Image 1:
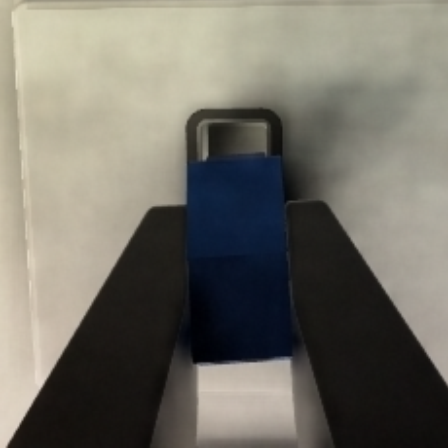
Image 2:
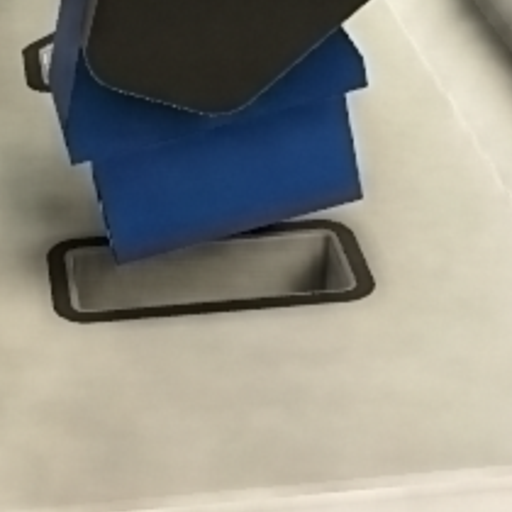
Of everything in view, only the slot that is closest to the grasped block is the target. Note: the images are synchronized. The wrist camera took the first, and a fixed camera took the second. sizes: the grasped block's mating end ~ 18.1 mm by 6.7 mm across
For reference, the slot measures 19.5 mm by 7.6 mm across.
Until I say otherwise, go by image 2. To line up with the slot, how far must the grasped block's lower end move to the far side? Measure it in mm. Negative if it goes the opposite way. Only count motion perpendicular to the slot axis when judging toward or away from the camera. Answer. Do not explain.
-1.0
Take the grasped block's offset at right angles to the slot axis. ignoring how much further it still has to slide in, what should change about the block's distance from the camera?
make it closer
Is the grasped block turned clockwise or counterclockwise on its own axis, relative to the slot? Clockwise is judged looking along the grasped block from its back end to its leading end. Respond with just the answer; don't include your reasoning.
counterclockwise
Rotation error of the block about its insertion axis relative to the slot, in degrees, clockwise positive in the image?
-3
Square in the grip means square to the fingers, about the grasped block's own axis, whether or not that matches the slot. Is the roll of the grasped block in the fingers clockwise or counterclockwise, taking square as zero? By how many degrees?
1° counterclockwise
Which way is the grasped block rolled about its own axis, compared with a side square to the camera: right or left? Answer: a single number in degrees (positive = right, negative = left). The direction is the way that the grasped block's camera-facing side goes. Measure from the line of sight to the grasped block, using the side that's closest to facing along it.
6
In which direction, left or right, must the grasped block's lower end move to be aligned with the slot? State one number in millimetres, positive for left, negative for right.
1.6
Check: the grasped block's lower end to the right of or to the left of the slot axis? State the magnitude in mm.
1.6 mm right
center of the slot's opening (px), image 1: [235, 202]
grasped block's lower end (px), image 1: [241, 233]
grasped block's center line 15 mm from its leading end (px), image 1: [240, 272]
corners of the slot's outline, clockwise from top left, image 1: [201, 123], [266, 122], [268, 278], [205, 279]
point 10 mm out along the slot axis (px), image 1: [233, 240]
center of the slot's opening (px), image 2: [207, 268]
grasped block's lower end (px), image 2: [230, 209]
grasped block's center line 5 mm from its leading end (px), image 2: [217, 149]
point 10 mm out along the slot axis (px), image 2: [207, 148]
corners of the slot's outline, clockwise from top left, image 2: [70, 251], [328, 231], [351, 286], [79, 308]
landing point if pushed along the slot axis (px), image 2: [230, 261]
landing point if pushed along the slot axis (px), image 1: [242, 216]
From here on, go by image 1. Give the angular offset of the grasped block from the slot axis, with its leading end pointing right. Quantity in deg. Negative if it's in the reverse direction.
0
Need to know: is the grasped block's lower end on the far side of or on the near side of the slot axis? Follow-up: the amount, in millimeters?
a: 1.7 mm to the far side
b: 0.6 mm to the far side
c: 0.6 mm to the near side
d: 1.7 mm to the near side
a
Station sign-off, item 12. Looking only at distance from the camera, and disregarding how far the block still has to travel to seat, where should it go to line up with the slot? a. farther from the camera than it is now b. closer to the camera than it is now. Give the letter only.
b
